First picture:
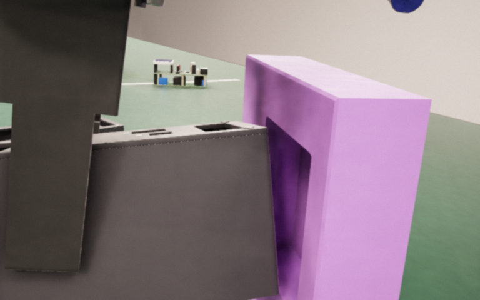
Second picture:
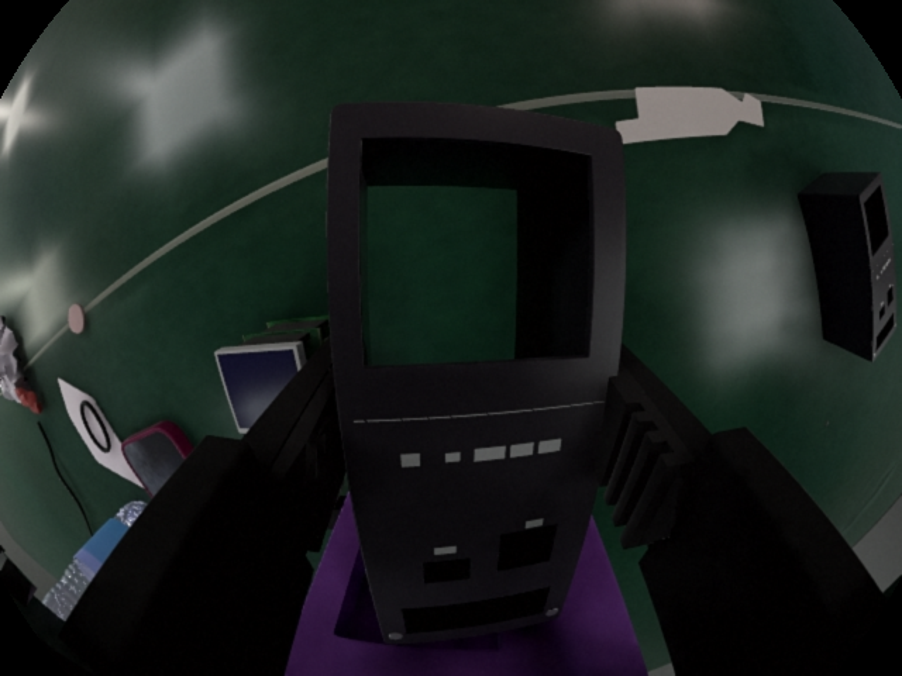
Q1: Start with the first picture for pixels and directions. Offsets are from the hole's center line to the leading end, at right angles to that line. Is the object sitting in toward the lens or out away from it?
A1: out

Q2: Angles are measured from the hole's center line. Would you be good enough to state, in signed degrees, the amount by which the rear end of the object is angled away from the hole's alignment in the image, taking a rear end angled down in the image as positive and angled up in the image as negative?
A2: +5°

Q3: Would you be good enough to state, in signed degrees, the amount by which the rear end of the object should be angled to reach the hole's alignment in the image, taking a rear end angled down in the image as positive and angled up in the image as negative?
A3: -5°

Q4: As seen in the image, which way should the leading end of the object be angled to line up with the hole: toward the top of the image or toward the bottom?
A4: bottom

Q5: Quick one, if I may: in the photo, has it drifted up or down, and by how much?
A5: Up, 3.7 mm

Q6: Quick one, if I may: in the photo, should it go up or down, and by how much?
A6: Down, 3.7 mm

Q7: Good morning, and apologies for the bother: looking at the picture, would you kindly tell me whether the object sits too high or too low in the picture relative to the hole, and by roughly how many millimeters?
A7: Too high, by 3.7 mm
